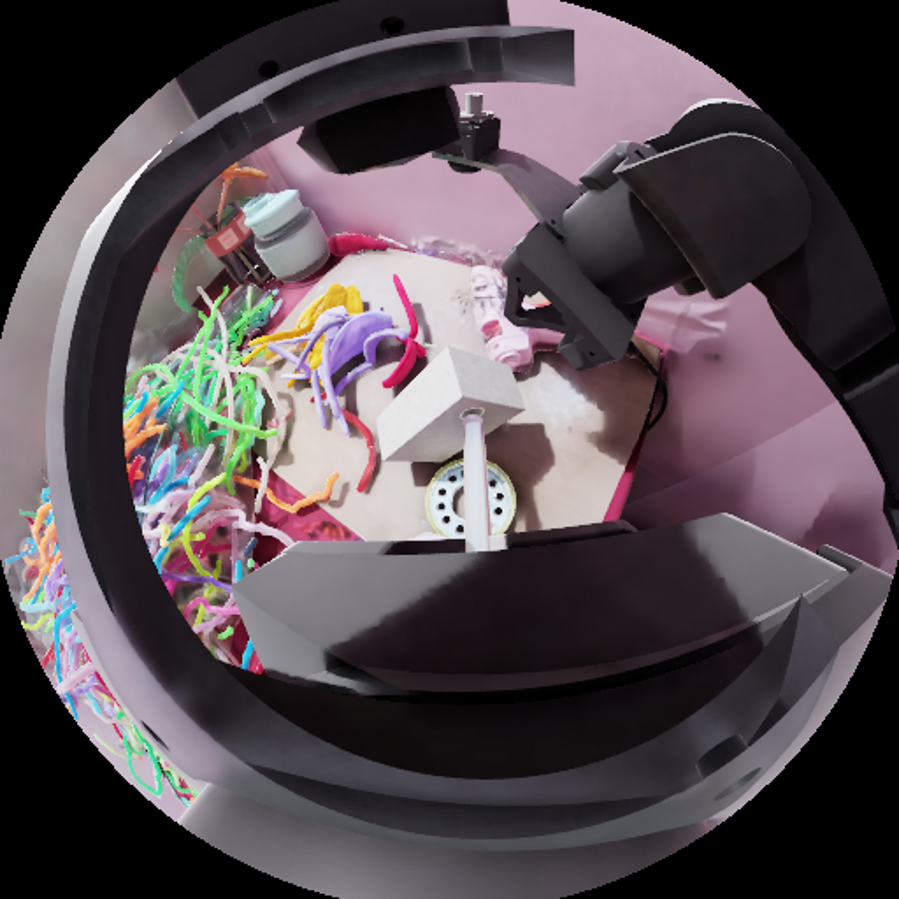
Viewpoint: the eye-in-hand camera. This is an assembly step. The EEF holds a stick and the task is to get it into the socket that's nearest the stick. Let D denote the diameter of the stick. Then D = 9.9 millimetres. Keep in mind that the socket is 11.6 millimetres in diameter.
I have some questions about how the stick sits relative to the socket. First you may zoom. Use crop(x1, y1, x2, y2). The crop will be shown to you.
crop(370, 300, 550, 480)
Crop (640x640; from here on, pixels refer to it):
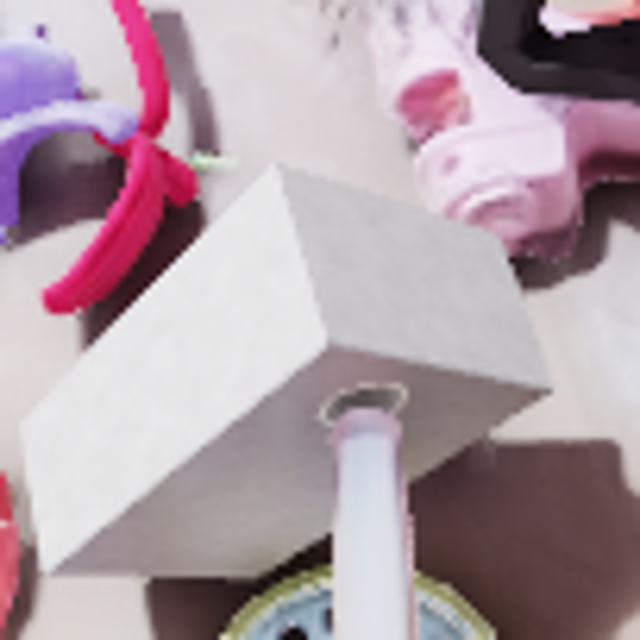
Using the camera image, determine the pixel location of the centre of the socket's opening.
(363, 405)
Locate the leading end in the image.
(366, 434)
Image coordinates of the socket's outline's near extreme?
(358, 388)
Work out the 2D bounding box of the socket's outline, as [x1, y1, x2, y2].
[323, 385, 403, 425]
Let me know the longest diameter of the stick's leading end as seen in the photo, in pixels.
70
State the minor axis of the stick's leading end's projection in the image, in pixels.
53
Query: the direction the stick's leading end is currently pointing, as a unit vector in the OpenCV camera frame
[0.02, -0.71, 0.70]
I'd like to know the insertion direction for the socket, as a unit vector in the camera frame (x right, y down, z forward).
[-0.23, -0.92, 0.32]
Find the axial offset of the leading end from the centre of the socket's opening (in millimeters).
2.7
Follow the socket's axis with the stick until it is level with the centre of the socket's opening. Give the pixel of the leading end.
(361, 417)
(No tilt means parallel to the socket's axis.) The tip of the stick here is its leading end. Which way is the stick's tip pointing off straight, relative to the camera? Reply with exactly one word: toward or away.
away
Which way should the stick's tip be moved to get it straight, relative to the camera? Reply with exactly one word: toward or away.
toward
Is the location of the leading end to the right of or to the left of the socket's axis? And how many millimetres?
0.7 mm left
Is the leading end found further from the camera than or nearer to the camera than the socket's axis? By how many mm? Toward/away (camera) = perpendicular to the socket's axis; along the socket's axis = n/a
3.8 mm further
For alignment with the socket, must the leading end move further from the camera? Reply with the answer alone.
No
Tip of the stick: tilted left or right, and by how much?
Right by 8°
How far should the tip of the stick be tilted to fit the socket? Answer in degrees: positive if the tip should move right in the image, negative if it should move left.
-8°
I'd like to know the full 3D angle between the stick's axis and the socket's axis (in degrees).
29
